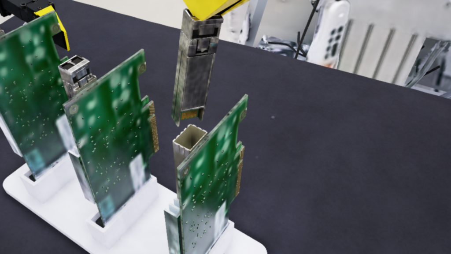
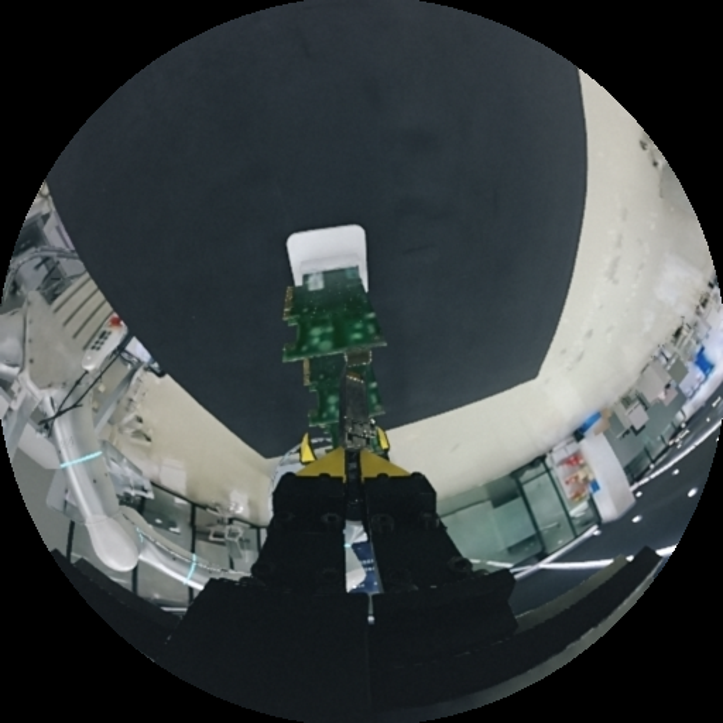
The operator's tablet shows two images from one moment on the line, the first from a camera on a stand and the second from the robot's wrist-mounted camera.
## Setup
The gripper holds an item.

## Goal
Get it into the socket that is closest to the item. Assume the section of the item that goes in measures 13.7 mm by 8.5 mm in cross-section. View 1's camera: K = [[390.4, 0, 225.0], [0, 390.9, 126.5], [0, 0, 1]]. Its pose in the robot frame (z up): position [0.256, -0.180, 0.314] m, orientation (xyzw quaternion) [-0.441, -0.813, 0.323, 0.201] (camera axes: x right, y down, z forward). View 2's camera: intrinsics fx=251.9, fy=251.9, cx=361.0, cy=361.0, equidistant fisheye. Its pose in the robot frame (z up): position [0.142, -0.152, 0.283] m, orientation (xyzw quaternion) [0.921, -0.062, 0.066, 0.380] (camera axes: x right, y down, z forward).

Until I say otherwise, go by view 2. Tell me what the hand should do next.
Swing the item's tail end 7° right and 6° away from the camera, pivoting on its leading end. Roll it 30° counterclockwise, as seen from its tail end. Shift the item 5.2 mm right and 5.1 mm towards the camera. Then guide it straight in.

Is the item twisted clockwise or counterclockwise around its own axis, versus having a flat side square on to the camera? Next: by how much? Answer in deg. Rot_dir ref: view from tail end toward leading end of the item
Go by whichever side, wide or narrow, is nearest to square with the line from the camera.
26° clockwise

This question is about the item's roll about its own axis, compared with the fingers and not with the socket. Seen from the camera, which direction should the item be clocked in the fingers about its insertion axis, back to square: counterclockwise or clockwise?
counterclockwise

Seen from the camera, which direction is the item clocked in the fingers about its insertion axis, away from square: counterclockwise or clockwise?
clockwise
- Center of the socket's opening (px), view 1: (190, 136)
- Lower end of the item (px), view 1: (186, 119)
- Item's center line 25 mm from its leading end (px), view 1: (193, 78)
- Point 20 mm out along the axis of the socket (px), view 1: (189, 106)
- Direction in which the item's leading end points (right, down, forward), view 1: [-0.18, 0.73, 0.66]
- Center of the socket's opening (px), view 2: (358, 358)
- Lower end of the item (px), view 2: (352, 371)
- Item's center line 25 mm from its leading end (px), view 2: (353, 403)
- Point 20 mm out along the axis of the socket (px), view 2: (364, 383)
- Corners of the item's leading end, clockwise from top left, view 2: (345, 363), (366, 370), (359, 379), (339, 372)
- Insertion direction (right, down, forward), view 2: [-0.17, -0.69, 0.70]
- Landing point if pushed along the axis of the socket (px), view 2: (351, 366)
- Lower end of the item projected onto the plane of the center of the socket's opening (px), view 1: (186, 126)
